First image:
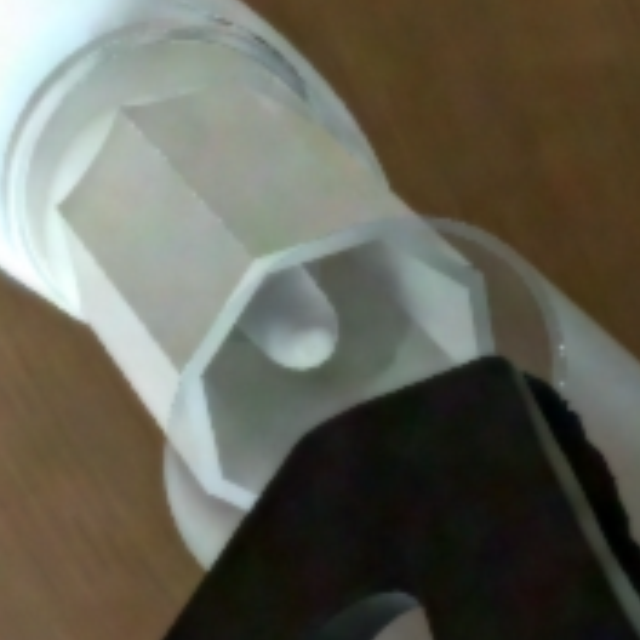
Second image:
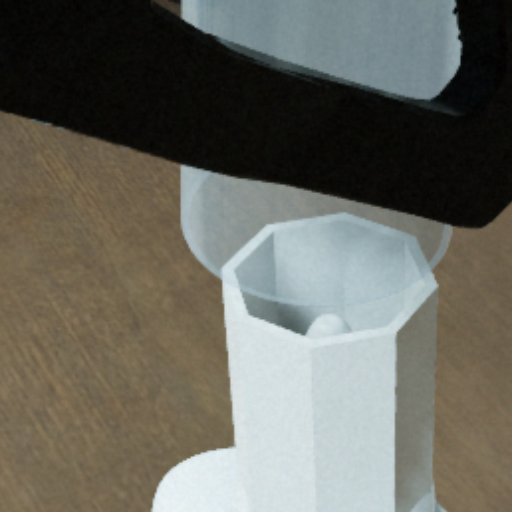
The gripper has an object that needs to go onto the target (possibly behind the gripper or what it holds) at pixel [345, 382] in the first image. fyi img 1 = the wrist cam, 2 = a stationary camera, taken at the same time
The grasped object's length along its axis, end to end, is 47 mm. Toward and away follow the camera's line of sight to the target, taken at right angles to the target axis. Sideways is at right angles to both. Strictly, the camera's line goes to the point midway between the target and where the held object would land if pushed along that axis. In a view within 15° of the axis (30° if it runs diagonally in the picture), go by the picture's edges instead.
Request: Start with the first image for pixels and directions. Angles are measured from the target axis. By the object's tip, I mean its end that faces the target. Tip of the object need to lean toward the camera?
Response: No

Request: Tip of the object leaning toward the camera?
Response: Yes

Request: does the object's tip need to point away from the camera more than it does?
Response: yes

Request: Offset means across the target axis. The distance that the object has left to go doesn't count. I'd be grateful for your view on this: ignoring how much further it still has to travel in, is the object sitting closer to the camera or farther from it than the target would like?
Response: closer

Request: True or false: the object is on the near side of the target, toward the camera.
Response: True

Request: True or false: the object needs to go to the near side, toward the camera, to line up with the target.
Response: False
